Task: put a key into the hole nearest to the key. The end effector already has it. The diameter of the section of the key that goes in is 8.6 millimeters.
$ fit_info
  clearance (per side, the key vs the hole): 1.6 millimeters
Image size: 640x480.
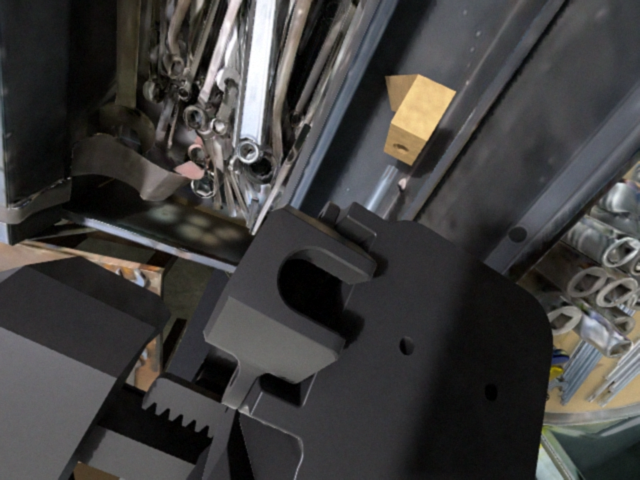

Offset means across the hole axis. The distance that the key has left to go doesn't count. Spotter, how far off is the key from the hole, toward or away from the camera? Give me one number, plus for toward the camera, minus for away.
+3 mm

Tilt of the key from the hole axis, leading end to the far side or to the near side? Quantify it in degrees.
5° to the far side

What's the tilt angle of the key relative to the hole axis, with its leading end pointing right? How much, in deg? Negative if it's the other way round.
0

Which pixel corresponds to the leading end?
[393, 167]

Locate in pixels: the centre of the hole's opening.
[401, 149]

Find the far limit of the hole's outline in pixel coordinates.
[399, 152]

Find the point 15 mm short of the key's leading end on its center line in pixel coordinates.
[381, 188]

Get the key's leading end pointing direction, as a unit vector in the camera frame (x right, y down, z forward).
[0.51, -0.86, 0.04]

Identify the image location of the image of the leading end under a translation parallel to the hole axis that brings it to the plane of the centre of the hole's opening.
[404, 148]

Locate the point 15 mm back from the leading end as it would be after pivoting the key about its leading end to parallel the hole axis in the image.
[381, 188]
